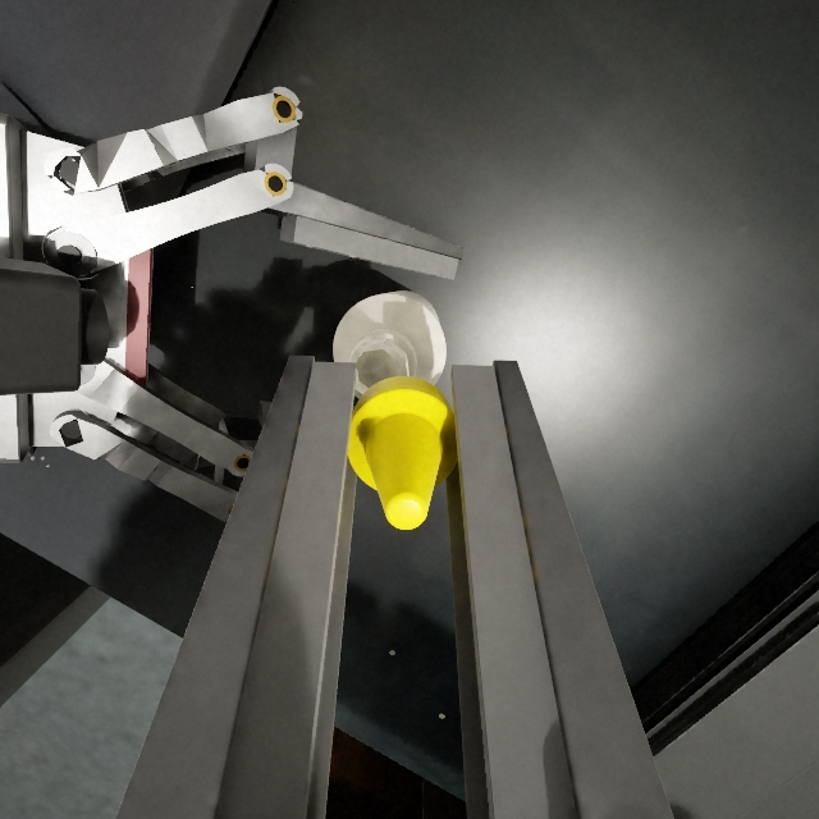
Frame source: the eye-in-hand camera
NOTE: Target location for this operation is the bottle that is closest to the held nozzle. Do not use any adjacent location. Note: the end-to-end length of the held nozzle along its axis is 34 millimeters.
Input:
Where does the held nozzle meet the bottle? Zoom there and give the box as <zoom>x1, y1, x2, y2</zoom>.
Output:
<zoom>280, 250, 530, 500</zoom>
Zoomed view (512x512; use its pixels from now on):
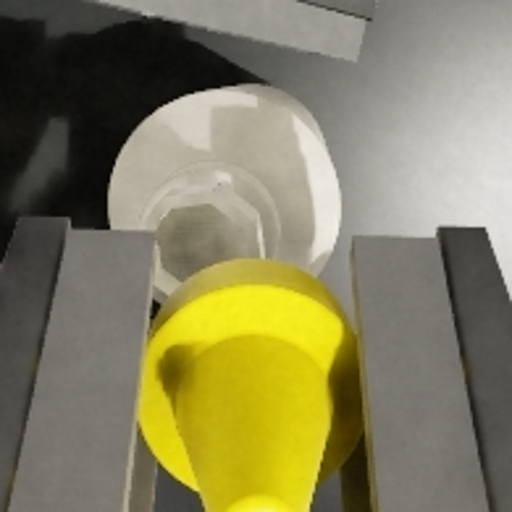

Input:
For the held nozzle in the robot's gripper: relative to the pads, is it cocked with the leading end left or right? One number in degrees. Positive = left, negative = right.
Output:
+1

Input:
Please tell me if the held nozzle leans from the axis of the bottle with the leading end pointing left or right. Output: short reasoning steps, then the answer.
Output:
Leading end at x=251, y=357
20 mm back along its center line: x=255, y=443
If it were straight, that would be at x=238, y=440
The difference has a component of 16.8 px right
At about 13.37 px/mm, that's 16.8 / 13.37 = 1.3 mm
Its tail end leans asin(1.3 / 20) = 4° that way, so its leading end points left
Answer: left

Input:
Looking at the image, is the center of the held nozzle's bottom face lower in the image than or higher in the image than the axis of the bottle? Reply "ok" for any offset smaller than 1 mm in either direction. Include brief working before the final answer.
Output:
Leading end at x=251, y=357, bottle at x=197, y=255
Gap along the axis ≈ 19.1 mm
Pushed straight on, it lands at x=260, y=306
Its miss has a component of 50.4 px toward the bottom of the picture
Scale that way ≈ 8.4 px/mm
Offset = 50.4 / 8.4 = 6.0 mm
Answer: lower

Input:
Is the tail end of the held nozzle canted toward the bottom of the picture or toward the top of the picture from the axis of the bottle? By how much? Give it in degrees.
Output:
down, 1 deg
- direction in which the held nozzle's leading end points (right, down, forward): [-0.03, -0.29, 0.96]
